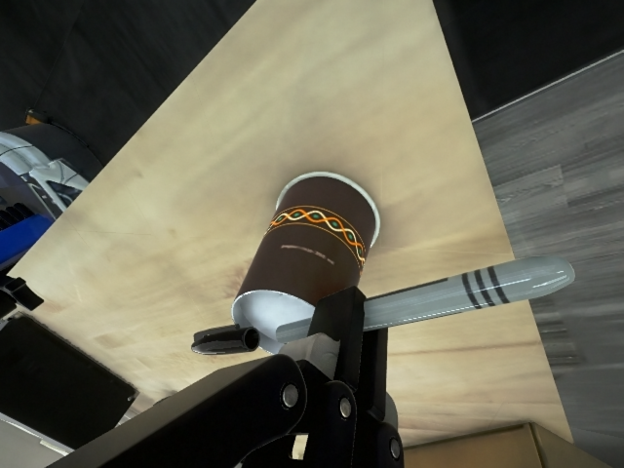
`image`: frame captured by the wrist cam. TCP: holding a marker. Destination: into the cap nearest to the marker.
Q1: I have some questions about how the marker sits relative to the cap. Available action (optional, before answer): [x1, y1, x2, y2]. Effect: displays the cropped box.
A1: [230, 260, 360, 390]
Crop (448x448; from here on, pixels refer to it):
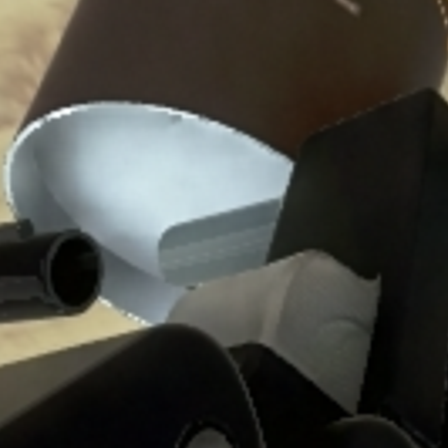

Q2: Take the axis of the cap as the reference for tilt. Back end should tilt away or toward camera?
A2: away

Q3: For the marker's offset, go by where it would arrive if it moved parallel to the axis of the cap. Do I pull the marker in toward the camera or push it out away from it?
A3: Pull it in toward the camera, 2.3 mm.
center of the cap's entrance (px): (75, 271)
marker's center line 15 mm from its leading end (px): (250, 239)
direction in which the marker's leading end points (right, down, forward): [-0.71, 0.38, 0.59]

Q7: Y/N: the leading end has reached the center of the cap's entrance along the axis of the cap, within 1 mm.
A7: no
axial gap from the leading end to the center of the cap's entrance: 19.7 mm
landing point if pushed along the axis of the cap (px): (86, 268)
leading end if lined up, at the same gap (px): (170, 257)
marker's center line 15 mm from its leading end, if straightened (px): (262, 243)
